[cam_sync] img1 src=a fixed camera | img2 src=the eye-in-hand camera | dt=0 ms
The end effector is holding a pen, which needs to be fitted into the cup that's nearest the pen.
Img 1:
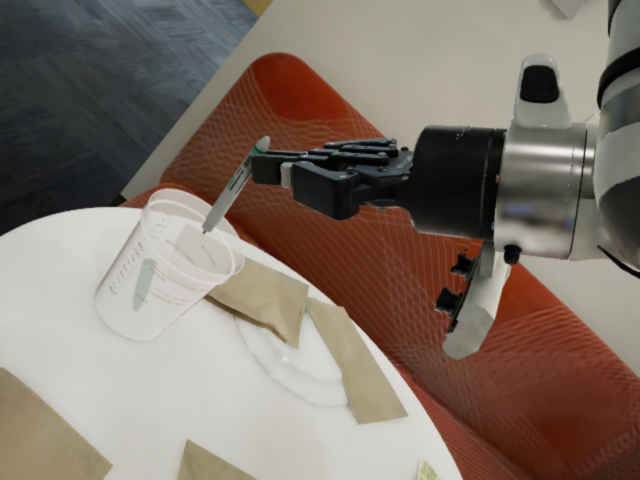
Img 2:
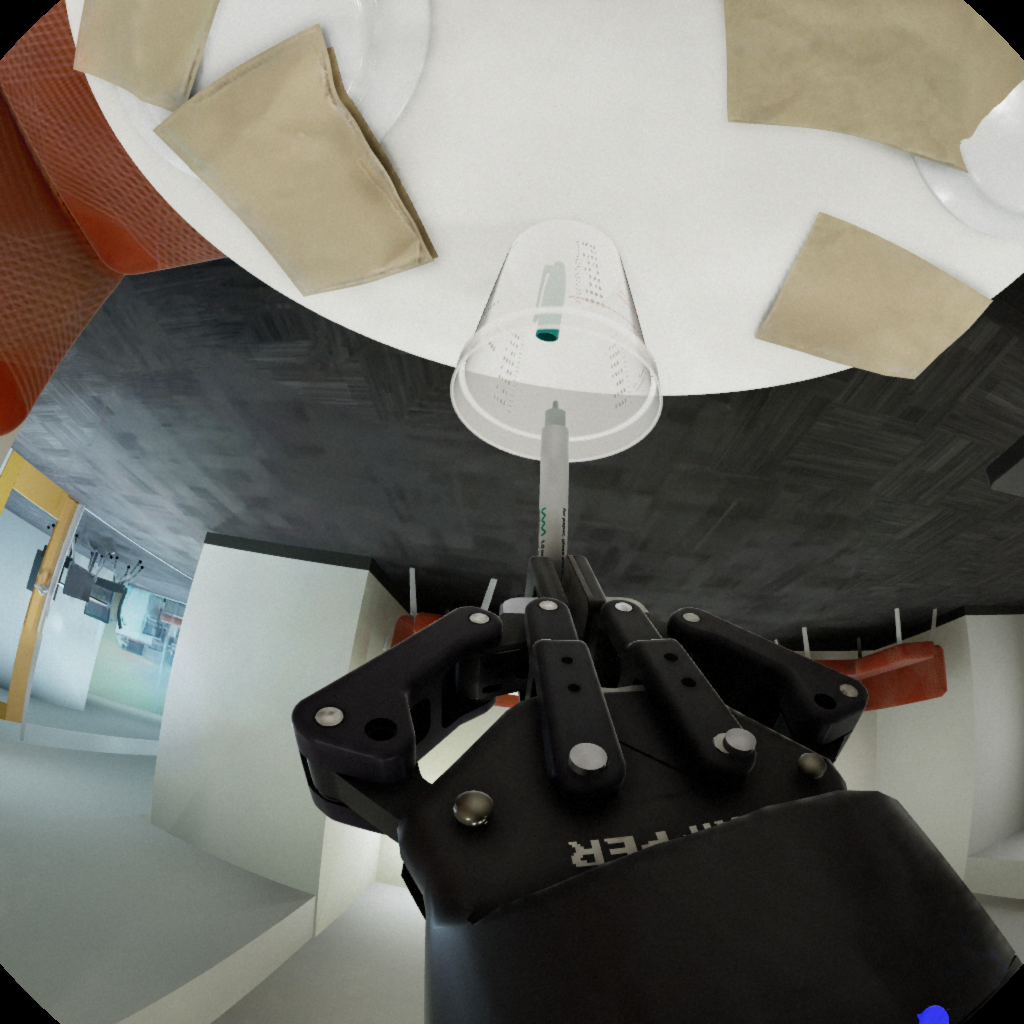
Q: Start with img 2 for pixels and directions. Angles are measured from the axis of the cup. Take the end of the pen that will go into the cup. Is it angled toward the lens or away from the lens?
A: Toward the lens

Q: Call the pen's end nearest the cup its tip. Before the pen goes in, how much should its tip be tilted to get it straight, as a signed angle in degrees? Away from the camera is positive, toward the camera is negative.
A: +6°

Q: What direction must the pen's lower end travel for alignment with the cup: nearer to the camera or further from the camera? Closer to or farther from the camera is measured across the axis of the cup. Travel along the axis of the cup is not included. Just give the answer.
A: further

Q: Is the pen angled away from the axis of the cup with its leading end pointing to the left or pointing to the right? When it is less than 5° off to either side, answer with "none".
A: none

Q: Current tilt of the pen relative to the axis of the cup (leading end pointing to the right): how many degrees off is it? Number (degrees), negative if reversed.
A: -3
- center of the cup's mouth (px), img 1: [198, 230]
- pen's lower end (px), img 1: [203, 233]
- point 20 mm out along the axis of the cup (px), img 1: [212, 214]
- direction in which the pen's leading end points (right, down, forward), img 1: [-0.55, 0.69, 0.46]
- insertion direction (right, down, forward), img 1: [-0.65, 0.64, 0.41]
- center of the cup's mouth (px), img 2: [555, 406]
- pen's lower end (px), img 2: [555, 400]
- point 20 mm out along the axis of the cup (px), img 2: [553, 443]
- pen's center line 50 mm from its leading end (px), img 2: [553, 509]
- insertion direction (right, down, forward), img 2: [0.10, -0.90, 0.43]
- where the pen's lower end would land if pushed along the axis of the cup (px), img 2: [555, 400]
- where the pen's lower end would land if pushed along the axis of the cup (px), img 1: [202, 234]
